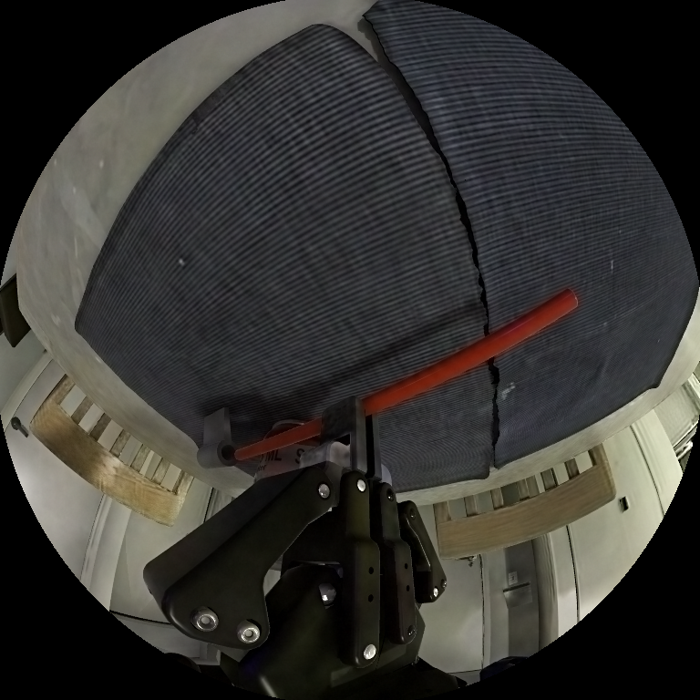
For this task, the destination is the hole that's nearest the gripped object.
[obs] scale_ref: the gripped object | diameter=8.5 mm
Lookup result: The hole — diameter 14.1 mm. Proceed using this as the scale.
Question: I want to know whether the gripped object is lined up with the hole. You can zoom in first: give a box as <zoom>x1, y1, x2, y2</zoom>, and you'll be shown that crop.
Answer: <zoom>200, 380, 300, 480</zoom>
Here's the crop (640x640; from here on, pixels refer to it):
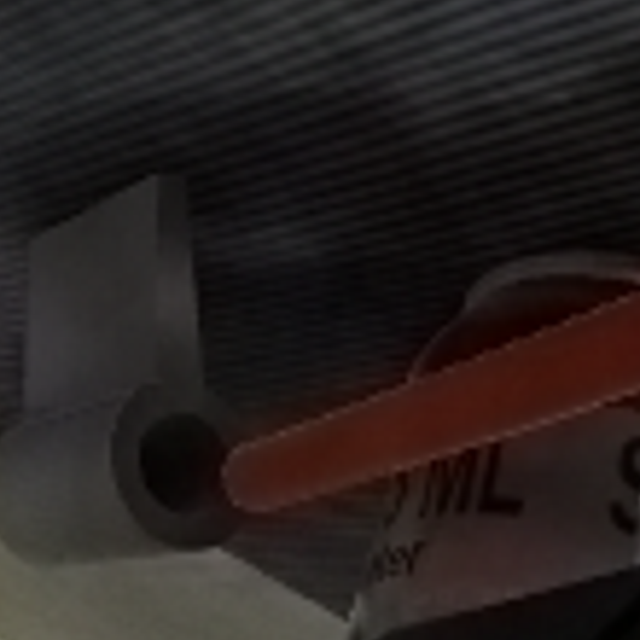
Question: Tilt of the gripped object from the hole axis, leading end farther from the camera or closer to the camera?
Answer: farther
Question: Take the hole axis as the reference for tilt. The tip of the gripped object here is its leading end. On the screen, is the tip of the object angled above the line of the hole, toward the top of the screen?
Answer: No
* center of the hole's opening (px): x=185, y=464
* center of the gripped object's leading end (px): x=251, y=479
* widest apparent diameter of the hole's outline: 108 px
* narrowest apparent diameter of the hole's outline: 88 px
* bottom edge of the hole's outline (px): x=200, y=516
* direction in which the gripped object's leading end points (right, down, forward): [-0.78, 0.46, 0.43]
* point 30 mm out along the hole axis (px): x=309, y=433
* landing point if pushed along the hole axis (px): x=187, y=493
